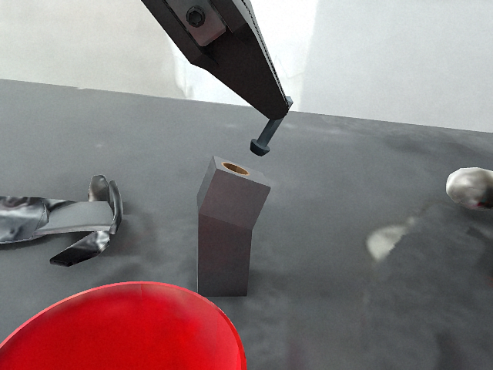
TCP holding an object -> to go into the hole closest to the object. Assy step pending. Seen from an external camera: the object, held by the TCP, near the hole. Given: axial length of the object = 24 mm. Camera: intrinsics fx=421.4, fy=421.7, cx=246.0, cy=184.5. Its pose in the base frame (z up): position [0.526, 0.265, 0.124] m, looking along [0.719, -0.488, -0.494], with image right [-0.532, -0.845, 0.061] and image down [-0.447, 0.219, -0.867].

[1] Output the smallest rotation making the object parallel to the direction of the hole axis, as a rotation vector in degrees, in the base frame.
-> [0, 11, 4]

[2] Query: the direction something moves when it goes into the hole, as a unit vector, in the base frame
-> [0.00, 0.38, -0.92]

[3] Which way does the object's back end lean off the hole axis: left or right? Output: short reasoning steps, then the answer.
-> Leading end at [255, 153]
20 mm back along its center line: [284, 105]
If it were straight, that would be at [278, 100]
The difference has a component of 7.5 px right
At about 2.91 px/mm, that's 7.5 / 2.91 = 2.6 mm
Its back end leans asin(2.6 / 20) = 7° that way, so its leading end points left
Answer: Right

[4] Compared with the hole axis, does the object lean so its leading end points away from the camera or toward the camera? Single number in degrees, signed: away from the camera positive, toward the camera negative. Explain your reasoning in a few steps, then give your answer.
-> If it were straight, the object would be seen about 79° from end-on
It's seen about 70° from end-on
Its back end leans 79 - 70 = 9° toward the camera, so its leading end points away from the camera
Answer: +9

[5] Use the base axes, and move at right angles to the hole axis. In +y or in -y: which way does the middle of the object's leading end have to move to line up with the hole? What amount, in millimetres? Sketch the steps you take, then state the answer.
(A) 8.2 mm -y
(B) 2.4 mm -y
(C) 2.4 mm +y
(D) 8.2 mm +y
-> Move right ≈ -4.5 mm, along [-0.65, -0.70, -0.29]
Move away from the camera ≈ 1.3 mm, along [0.76, -0.60, -0.25]
y: -4.5 × -0.7 + 1.3 × -0.6 = 2.4 mm
Answer: C

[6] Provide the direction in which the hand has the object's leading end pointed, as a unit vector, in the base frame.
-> [0.20, 0.38, -0.90]

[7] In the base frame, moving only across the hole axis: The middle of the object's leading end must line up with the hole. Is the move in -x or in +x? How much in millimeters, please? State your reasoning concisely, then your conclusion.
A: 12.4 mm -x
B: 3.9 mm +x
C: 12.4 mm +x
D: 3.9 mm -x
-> Move right ≈ -4.5 mm, along [-0.65, -0.70, -0.29]
Move away from the camera ≈ 1.3 mm, along [0.76, -0.60, -0.25]
x: -4.5 × -0.65 + 1.3 × 0.76 = 3.9 mm
Answer: B

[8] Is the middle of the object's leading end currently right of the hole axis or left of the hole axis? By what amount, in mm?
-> Right, 4.5 mm

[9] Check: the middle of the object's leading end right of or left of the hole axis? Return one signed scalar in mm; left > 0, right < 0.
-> -4.5
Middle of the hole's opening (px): [235, 168]
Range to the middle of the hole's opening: 15.5 cm
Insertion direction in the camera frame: [-0.38, 0.88, 0.27]
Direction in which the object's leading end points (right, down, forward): [-0.48, 0.78, 0.40]

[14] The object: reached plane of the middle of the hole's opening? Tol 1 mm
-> No
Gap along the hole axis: 8.5 mm
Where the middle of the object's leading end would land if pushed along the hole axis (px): [246, 174]
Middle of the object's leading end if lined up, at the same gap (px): [244, 147]
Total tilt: 11°
